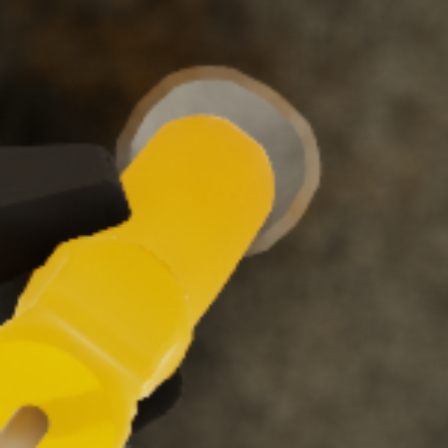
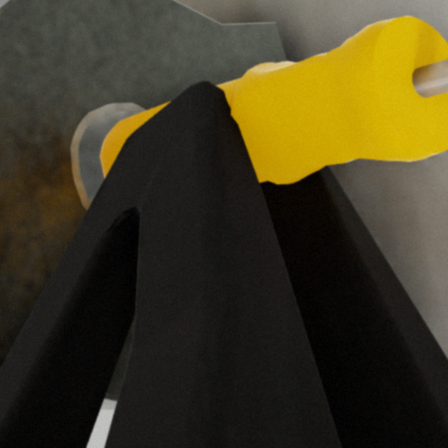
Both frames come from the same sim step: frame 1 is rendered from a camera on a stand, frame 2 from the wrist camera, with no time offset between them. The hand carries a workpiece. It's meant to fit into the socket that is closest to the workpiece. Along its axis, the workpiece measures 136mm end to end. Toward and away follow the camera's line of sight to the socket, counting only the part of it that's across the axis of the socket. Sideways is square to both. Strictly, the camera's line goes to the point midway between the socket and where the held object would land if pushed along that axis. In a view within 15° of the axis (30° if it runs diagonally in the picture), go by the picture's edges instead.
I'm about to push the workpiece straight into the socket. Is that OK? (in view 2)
Not yet. Swing the workpiece's rear end 4° further from the camera, pivoting on its leading end. Then guide it straight in.
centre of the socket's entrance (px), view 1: (217, 162)
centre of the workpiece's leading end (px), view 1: (211, 173)
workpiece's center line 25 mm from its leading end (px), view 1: (129, 287)
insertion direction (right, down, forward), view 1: [0.10, -0.36, 0.93]
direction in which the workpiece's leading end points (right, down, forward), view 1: [0.16, -0.33, 0.93]
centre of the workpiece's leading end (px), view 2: (131, 161)
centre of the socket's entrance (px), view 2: (123, 162)
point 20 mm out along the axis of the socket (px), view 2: (216, 134)
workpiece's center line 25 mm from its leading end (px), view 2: (245, 130)
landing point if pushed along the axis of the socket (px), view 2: (123, 163)
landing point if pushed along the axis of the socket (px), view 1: (216, 164)
